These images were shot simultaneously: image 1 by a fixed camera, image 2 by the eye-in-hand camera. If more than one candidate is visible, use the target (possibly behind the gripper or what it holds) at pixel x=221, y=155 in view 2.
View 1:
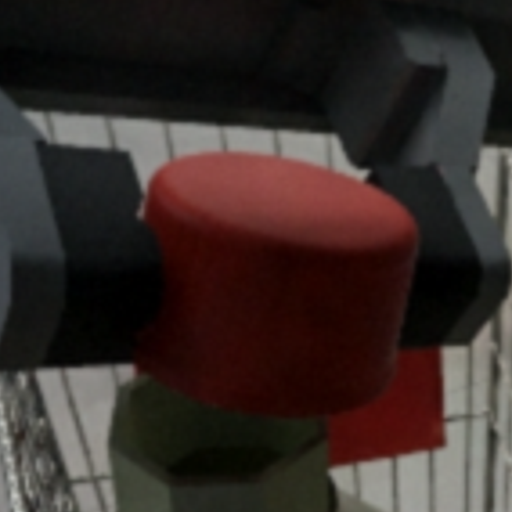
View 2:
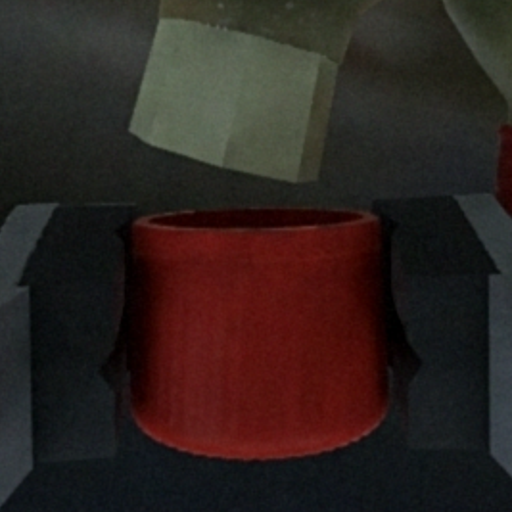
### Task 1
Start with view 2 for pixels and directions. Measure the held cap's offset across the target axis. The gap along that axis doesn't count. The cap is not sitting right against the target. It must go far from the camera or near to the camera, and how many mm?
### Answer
Far from the camera, by 2 mm.
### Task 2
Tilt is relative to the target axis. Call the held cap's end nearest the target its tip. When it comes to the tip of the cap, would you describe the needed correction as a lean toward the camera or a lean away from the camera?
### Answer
Toward
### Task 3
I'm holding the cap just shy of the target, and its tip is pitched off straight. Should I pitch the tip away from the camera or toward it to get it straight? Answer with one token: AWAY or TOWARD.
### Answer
TOWARD
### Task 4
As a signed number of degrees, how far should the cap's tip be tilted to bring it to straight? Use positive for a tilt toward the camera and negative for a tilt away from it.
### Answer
+4°
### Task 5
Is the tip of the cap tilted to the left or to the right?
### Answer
The tip is tilted to the left.
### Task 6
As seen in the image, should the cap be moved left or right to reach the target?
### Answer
Left
